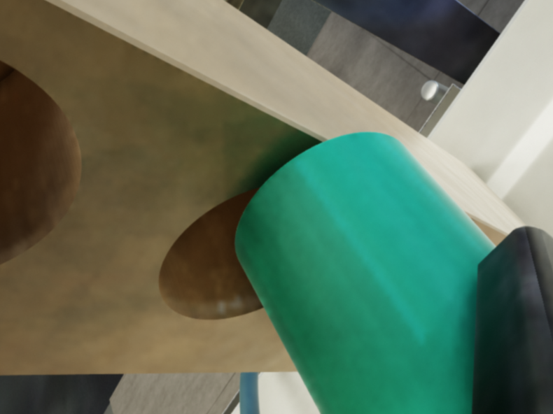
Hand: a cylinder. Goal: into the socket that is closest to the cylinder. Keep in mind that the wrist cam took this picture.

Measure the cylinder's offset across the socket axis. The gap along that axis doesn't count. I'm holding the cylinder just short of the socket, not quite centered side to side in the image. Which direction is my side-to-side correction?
Leftward.

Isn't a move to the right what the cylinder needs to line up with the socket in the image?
No

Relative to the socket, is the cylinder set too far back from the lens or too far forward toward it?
Too far forward toward the lens, 6 mm.

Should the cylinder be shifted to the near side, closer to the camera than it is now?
No

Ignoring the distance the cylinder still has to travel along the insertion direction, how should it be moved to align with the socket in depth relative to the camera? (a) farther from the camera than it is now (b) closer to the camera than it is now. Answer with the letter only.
a

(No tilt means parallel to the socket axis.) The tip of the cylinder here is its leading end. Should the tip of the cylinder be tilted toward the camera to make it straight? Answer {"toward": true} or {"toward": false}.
{"toward": false}

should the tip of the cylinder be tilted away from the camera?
yes

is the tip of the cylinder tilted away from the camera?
no
